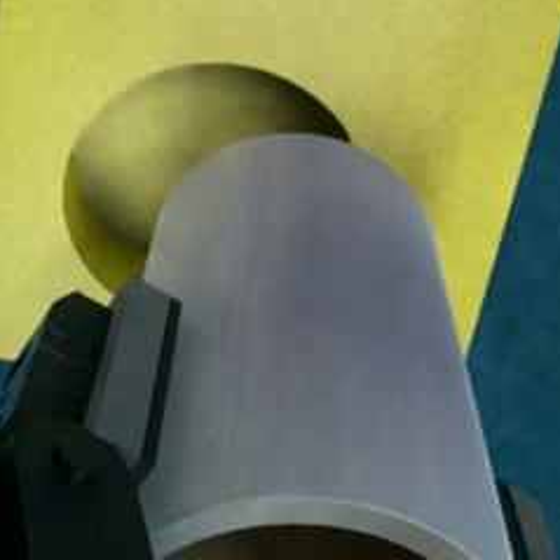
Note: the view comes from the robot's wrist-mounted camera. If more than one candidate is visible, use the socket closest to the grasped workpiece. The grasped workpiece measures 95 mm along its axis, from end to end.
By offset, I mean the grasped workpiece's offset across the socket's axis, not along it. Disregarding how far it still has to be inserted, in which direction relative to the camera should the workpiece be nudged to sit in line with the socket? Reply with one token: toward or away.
toward
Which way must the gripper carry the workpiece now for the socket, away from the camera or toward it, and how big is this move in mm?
Toward the camera, 8 mm.
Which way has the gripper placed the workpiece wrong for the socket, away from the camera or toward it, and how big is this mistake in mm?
Away from the camera, 8 mm.
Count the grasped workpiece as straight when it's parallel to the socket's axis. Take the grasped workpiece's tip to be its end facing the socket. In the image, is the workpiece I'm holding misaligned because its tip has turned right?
Yes
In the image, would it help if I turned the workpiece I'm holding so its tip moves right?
No
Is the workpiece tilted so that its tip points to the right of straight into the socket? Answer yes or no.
yes
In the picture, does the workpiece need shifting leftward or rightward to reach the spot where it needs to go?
It needs shifting leftward.
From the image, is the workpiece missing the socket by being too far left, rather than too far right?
No
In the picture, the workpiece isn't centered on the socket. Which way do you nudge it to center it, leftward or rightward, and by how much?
Leftward, 12 mm
